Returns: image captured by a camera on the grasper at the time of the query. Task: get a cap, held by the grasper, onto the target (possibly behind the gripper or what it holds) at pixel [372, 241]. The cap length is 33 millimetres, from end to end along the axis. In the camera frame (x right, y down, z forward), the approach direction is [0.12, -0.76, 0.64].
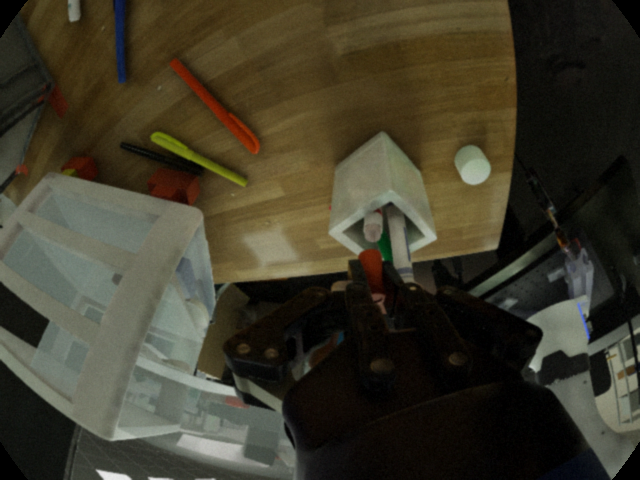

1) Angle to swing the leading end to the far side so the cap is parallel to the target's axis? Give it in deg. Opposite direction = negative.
-2
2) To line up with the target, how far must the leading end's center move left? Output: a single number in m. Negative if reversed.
-0.0023
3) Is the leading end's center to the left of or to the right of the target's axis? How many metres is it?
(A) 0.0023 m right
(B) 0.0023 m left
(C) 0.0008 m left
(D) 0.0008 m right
B
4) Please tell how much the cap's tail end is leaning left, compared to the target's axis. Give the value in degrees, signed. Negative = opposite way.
-6
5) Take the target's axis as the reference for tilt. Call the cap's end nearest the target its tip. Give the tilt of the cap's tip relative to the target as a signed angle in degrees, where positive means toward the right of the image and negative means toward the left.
-6°
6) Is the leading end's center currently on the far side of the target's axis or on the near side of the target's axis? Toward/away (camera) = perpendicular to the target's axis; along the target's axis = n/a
Near side
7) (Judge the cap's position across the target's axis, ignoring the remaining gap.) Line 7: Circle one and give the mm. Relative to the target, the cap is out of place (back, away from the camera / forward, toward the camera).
Forward, toward the camera, 2.5 mm
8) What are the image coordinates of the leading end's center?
(369, 256)
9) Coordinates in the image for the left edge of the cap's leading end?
(357, 257)
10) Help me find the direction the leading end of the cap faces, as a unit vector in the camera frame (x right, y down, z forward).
[0.02, -0.73, 0.68]
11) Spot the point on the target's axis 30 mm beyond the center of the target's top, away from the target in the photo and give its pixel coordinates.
(373, 276)
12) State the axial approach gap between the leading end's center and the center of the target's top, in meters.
0.0156 m
